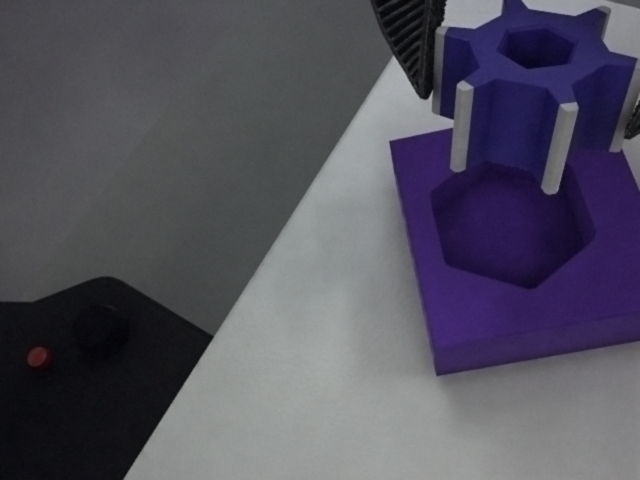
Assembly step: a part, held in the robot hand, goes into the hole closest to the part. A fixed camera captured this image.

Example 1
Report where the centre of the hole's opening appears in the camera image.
(509, 214)
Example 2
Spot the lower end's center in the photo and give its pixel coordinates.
(522, 128)
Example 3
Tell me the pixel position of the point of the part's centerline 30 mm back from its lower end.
(534, 62)
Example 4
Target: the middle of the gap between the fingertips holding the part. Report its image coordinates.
(513, 152)
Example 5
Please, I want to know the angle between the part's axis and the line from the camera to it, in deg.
50°
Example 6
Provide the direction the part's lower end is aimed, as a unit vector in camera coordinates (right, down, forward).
[0.08, 0.65, 0.75]
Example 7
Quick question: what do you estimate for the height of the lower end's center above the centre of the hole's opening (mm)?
57 mm
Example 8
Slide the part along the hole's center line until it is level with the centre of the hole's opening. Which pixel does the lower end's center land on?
(512, 203)
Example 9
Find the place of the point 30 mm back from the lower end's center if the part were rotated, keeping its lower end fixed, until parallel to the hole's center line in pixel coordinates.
(529, 76)
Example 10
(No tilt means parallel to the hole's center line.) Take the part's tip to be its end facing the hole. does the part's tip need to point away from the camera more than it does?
yes
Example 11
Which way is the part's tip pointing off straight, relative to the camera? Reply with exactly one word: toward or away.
toward
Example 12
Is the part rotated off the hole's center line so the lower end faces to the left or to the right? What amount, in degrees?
Left, 2°
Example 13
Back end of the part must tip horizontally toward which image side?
Left
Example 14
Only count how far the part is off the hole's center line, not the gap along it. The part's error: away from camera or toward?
Away from the camera.
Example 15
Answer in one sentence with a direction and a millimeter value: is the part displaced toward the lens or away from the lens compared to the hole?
It is displaced 6 mm away from the lens.
